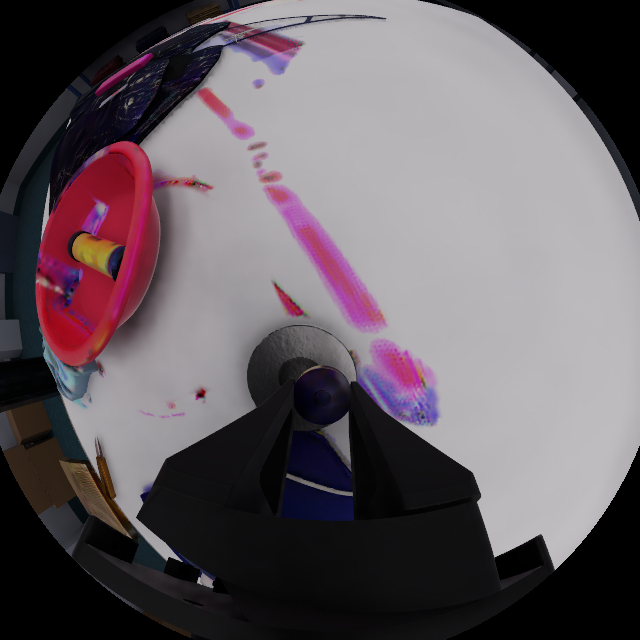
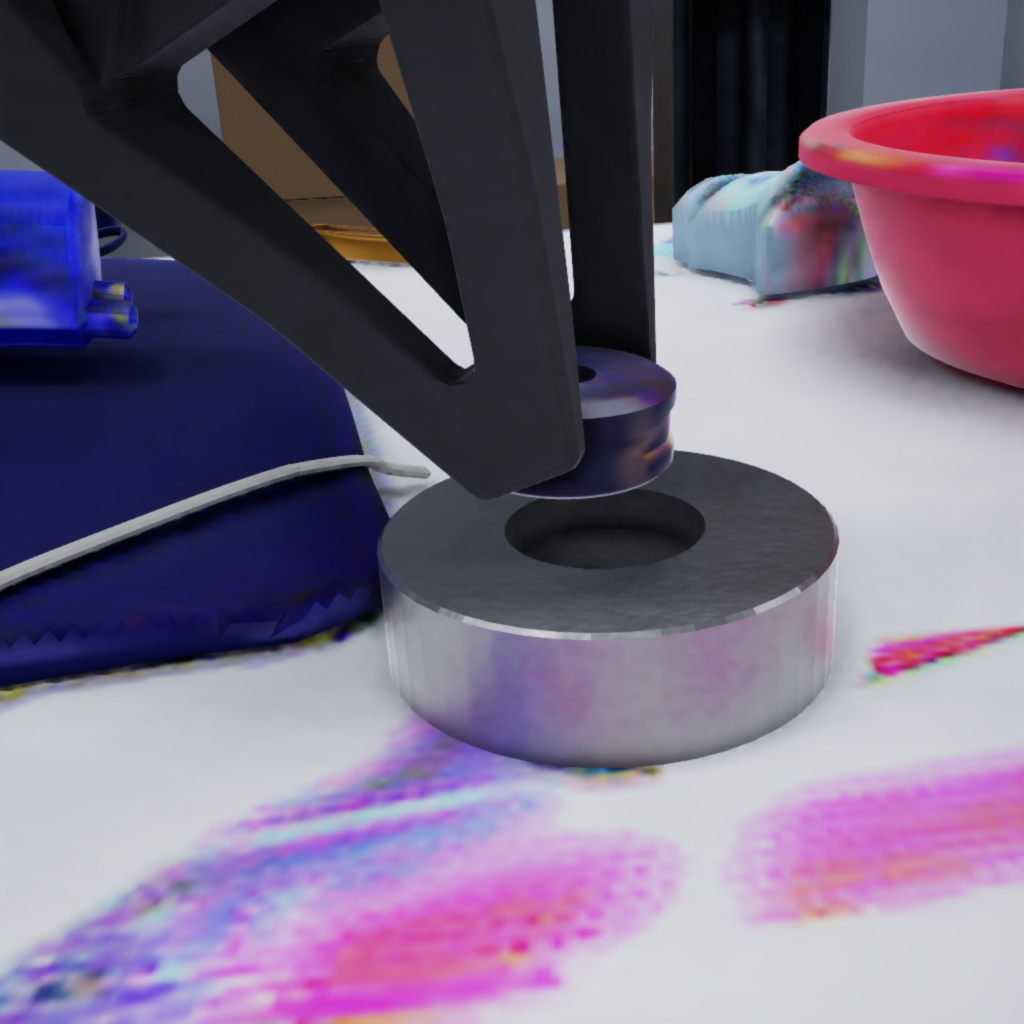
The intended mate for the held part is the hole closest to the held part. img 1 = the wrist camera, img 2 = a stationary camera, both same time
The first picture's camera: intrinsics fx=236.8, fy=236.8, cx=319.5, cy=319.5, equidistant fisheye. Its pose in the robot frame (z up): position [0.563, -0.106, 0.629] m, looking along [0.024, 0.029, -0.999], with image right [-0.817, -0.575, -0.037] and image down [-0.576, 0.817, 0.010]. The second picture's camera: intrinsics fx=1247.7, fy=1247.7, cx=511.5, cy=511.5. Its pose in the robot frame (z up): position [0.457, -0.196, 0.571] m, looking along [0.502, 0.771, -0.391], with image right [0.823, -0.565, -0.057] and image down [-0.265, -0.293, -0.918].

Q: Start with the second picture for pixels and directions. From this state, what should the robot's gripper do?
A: Tilt the held part's rear end 2.5° left, pivoting on its leading end. Move the held part 5 mm right and 12 mm away from the camera. Then slide it straight in.
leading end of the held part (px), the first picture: [322, 391]
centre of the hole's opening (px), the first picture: [300, 381]
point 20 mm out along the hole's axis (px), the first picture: [295, 392]
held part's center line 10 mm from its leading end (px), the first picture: [322, 397]
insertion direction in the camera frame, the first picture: [0.04, -0.01, 1.00]
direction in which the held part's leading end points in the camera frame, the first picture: [0.03, 0.04, 1.00]
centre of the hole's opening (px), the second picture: [604, 525]
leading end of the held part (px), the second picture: [564, 459]
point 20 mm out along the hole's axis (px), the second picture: [600, 389]
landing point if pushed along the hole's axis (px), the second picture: [568, 562]
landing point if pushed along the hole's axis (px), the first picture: [323, 383]
